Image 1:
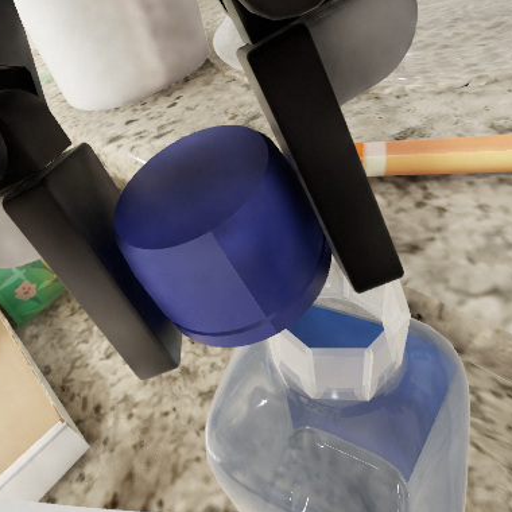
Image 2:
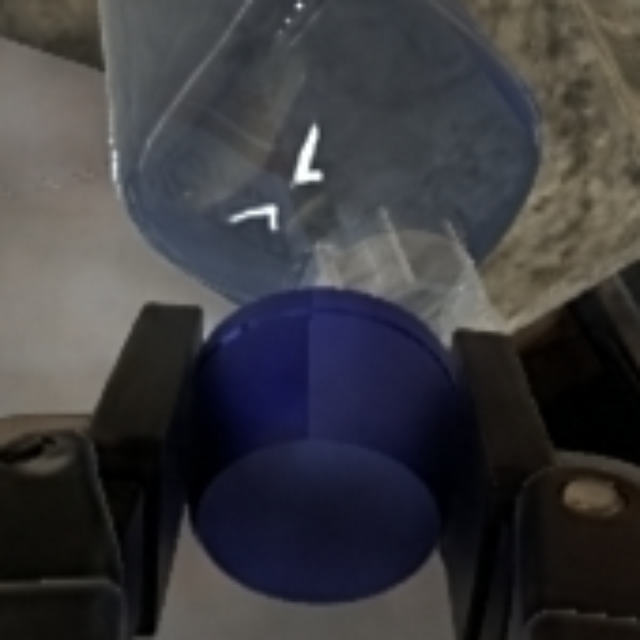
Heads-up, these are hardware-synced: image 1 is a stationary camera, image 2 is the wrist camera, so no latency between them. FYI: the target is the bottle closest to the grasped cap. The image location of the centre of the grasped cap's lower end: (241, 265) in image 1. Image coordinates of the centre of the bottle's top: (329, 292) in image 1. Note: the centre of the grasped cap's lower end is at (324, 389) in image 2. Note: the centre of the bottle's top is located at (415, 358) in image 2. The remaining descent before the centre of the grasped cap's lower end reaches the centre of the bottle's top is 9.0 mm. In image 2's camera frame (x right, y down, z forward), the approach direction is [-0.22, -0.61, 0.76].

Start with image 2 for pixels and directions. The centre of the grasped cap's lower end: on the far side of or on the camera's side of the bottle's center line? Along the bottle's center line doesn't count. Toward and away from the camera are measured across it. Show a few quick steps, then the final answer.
Image 2: leading end at (324, 389), bottle at (415, 358)
Image 1: leading end at (241, 265), bottle at (329, 292)
Let g be the gap along the axis, d the offset away from image 2's camera, and s the offset to the right in image 2
s ≈ -12.0 mm
In image 2 it looks -0.5 mm out along the axis: 0.7 g + 0.72 d + 0.05 s = -0.5
In image 1 it looks 4.4 mm out along the axis: 0.58 g - 0.63 d + 0.52 s = 4.4
Solving: g = 9.0 mm, d = -8.6 mm
So: camera's side

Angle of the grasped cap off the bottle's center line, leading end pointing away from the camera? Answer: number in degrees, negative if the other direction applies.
5

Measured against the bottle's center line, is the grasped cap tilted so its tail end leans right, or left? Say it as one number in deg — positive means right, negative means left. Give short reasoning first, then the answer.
Leading end at (324, 389)
20 mm back along its center line: (318, 517)
If it were straight, that would be at (359, 517)
The difference has a component of 38.2 px left
At about 9.6 px/mm, that's 38.2 / 9.6 = 4.0 mm
Its tail end leans asin(4.0 / 20) = 12° that way, so its leading end points right
So: -12

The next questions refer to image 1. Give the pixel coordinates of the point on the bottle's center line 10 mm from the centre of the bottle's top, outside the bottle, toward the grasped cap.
(328, 257)

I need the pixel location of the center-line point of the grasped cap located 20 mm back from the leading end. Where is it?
(190, 187)

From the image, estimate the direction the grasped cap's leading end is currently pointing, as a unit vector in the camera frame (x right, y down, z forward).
[0.46, 0.66, 0.60]

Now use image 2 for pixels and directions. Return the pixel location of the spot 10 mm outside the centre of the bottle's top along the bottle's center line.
(435, 410)

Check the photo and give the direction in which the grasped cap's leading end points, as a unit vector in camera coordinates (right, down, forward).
[-0.01, -0.60, 0.80]

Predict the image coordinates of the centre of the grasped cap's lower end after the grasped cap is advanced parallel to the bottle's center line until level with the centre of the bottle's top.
(311, 341)

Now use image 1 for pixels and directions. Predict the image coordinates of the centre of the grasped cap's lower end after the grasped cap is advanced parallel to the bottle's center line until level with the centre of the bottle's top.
(249, 294)
